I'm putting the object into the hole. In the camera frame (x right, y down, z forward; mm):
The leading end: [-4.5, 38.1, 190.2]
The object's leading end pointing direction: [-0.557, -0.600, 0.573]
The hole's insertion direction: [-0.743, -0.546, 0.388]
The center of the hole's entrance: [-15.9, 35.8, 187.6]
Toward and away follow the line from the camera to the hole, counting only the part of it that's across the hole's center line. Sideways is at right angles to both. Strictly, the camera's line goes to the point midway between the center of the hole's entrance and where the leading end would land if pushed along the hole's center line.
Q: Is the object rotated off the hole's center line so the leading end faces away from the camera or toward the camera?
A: Away
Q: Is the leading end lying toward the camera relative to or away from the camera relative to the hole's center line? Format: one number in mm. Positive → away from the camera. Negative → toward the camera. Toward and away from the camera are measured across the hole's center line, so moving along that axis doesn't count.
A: 5.4
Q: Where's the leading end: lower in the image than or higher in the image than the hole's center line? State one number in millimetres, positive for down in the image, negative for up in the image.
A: -6.1
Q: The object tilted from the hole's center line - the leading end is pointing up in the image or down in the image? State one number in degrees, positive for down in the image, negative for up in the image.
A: -11
